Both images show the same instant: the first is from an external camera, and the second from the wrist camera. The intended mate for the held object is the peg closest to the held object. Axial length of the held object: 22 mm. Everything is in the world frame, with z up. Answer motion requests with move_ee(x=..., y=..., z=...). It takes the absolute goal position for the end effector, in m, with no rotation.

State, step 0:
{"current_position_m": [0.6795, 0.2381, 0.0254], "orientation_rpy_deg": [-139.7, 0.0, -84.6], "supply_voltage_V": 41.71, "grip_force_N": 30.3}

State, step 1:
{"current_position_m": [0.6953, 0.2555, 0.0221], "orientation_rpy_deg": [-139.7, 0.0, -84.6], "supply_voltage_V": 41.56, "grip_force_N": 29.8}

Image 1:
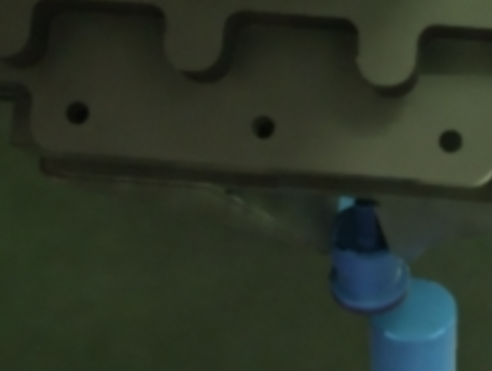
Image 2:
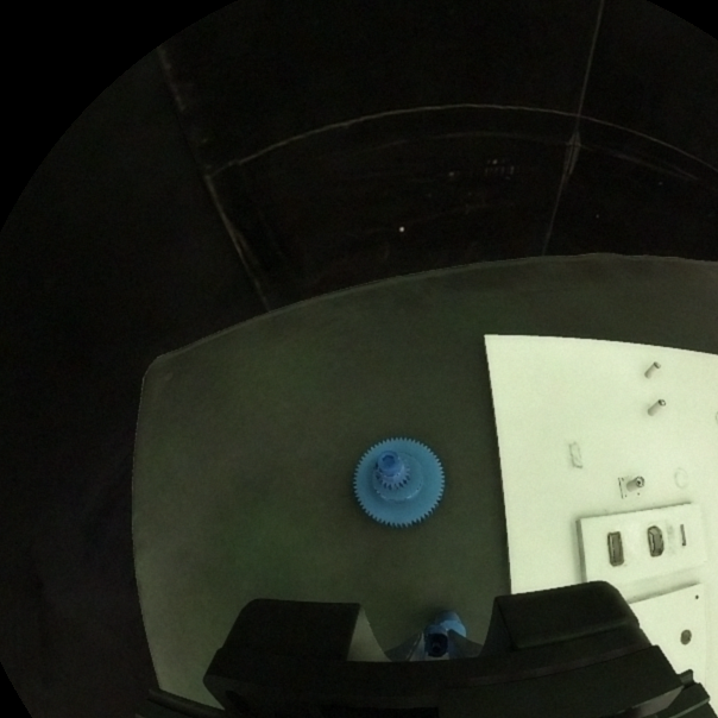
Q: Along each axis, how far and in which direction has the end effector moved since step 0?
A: [0.0158, 0.0174, -0.0033]
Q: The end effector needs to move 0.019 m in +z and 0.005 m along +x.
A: move_ee(x=0.7003, y=0.2555, z=0.0411)
